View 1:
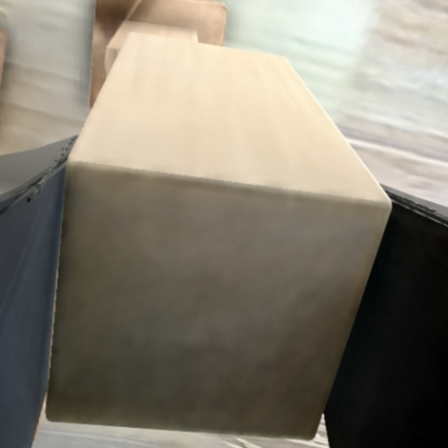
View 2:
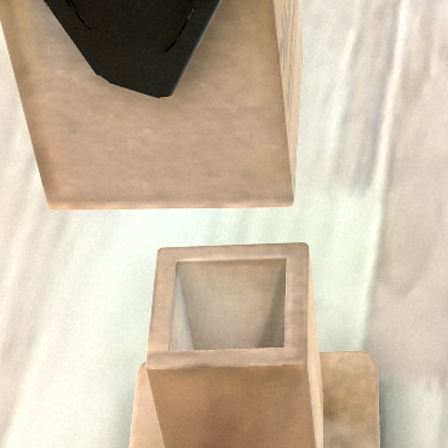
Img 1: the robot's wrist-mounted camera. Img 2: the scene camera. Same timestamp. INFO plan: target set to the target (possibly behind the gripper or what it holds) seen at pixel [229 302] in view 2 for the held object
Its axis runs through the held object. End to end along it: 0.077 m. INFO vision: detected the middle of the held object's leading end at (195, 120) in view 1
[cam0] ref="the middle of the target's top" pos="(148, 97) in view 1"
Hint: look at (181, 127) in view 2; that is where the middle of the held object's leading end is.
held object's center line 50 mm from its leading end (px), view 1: (201, 215)
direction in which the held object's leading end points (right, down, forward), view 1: [-0.05, -0.34, 0.94]
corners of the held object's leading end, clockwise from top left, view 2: (80, 54), (304, 50), (294, 208), (47, 212)
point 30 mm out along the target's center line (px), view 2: (212, 196)
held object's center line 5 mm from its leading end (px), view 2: (178, 107)
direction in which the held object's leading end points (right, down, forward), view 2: [0.03, 0.69, 0.73]
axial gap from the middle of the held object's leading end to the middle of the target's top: 33.6 mm
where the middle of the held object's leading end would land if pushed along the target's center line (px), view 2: (202, 247)
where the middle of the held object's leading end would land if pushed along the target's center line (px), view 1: (194, 85)

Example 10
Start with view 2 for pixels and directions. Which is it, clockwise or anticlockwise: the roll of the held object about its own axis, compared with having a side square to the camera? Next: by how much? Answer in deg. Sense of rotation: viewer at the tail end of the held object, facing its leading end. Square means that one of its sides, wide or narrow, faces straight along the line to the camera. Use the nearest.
clockwise, 12°

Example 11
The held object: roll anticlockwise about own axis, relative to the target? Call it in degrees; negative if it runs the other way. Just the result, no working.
-1

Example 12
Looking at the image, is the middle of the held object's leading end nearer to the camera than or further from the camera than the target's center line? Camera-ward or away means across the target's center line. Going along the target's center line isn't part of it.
further

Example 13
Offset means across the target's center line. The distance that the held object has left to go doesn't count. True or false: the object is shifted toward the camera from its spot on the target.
False

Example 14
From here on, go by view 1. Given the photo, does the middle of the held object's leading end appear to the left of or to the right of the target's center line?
right

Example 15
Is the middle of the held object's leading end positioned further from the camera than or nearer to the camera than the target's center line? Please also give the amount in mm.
nearer, 5.7 mm

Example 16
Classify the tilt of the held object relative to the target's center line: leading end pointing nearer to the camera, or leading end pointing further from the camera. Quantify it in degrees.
0°
